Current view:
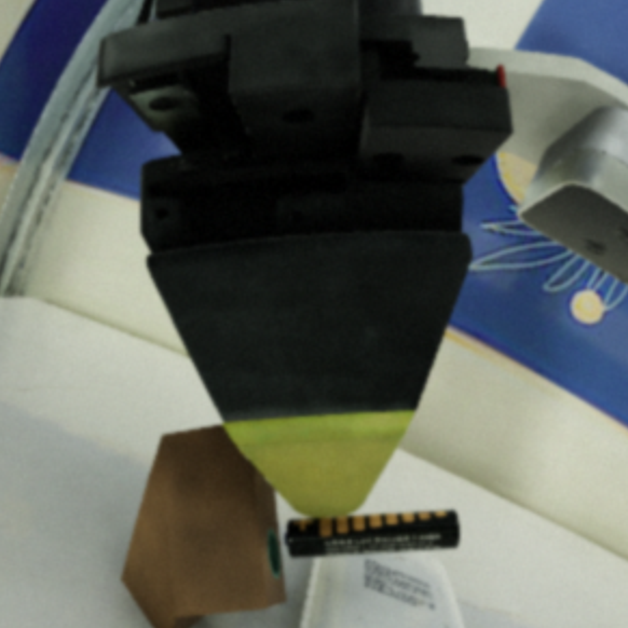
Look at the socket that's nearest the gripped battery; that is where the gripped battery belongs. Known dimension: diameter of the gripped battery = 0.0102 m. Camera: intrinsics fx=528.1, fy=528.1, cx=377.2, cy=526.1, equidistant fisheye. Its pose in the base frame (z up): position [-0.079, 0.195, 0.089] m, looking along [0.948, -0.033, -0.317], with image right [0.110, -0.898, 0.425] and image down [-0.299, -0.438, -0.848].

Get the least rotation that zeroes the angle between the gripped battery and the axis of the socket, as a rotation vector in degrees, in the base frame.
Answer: [-4, -2, -2]
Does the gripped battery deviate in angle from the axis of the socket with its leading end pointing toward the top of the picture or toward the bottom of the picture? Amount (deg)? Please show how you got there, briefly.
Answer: Leading end at [284, 539]
30 mm back along its center line: [401, 532]
If it were straight, that would be at [400, 525]
The difference has a component of 6.9 px toward the bottom of the picture
At about 3.92 px/mm, that's 6.9 / 3.92 = 1.8 mm
Its rear end leans asin(1.8 / 30) = 3° that way, so its leading end points toward the top of the picture
Answer: 3° up
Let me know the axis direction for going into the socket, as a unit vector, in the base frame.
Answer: [-0.12, 0.84, -0.53]
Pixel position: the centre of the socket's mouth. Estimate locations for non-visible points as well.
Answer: [274, 553]
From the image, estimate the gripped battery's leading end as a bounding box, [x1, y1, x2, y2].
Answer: [281, 520, 287, 558]
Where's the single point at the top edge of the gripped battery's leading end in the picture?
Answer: [283, 520]
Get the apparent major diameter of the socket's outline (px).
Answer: 42
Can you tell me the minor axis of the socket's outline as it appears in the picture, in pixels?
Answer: 9
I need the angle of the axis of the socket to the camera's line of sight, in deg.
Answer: 77
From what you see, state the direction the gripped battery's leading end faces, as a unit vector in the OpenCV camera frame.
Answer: [-1.00, 0.06, -0.04]
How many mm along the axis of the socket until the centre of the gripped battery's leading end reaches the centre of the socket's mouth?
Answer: 3.6 mm
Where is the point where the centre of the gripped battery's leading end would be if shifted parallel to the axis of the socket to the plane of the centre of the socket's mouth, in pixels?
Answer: [271, 540]
